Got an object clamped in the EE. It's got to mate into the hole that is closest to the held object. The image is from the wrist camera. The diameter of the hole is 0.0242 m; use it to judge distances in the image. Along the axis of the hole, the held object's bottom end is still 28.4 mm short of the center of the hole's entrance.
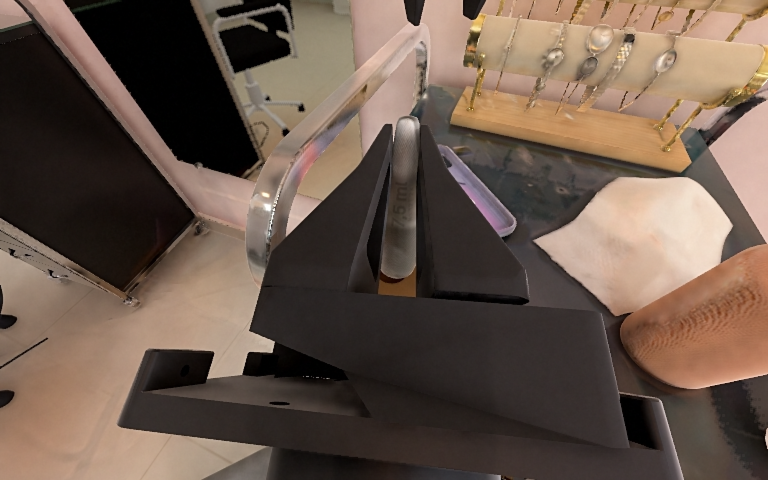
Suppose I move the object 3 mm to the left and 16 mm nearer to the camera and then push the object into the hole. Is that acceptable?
Not yet. That move goes the wrong way. Tilt the object's back end 8° nearer to the camera, pivoting on its bottom. Shift the object 3 mm to the left and 16 mm further from the camera. Then slide it straight in.
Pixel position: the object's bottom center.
[396, 266]
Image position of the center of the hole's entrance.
[391, 268]
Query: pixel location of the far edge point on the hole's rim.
[392, 255]
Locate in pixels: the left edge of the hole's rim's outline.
[374, 268]
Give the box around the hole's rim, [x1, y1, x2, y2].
[374, 255, 408, 283]
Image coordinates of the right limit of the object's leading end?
[414, 267]
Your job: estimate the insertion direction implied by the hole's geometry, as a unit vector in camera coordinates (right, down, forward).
[0.01, 0.61, 0.79]
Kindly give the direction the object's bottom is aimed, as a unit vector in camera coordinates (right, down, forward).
[-0.01, 0.72, 0.70]
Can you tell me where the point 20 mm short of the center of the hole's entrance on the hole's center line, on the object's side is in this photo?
[391, 253]
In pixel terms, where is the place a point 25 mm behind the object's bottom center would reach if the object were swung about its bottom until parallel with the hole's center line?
[398, 241]
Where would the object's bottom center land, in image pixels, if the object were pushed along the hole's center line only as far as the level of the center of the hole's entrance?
[395, 288]
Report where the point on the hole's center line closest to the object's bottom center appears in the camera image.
[392, 245]
